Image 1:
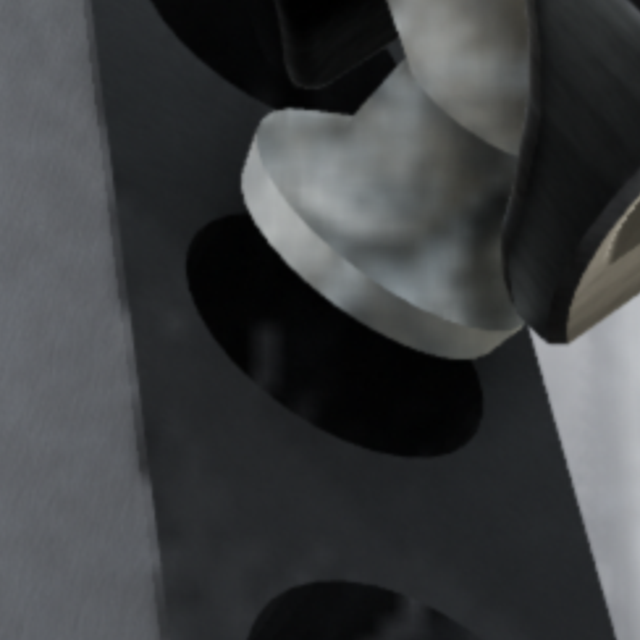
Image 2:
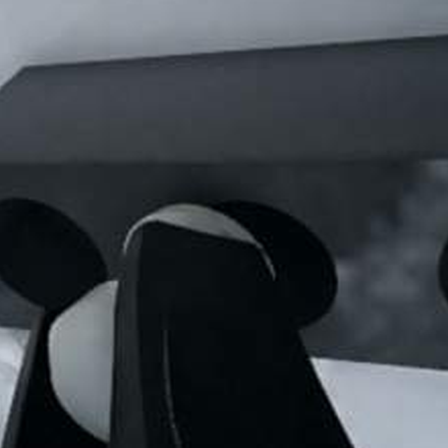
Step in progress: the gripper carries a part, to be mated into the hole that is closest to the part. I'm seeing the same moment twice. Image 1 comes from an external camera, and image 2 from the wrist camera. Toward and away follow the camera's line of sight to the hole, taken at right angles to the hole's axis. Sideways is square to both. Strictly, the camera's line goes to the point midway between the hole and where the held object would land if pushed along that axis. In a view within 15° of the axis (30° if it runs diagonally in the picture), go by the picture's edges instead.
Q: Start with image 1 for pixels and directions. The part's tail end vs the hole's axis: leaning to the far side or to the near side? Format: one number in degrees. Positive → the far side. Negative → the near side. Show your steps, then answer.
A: If it were straight, the part would be seen about 62° from end-on
It's seen about 68° from end-on
Its tail end leans 68 - 62 = 6° to the far side, so its leading end points to the near side
Final answer: 6
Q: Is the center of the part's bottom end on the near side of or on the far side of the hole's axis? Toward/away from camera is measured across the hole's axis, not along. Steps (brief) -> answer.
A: Image 1: leading end at (371, 254), hole at (337, 332)
Image 2: leading end at (205, 268), hole at (255, 268)
Let g be the gap along the axis, d the offset away from image 1's camera, and s the offset to the right in image 1
s ≈ -1.3 mm
In image 1 it looks 6.9 mm out along the axis: 0.87 g + 0.5 d = 6.9
In image 2 it looks -7.6 mm across the axis (right is positive): -1.0 d - 0.07 s = -7.6
Solving: g = 3.5 mm, d = 7.7 mm
Final answer: far side
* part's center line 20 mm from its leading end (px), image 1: (508, 63)
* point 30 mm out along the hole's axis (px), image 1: (535, 46)
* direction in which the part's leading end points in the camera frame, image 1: [-0.51, 0.65, 0.56]
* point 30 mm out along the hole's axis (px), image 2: (191, 398)
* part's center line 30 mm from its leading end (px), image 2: (114, 387)
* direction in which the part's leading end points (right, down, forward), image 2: [0.47, -0.51, 0.72]
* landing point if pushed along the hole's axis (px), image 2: (212, 255)
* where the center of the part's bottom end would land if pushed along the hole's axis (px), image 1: (350, 285)
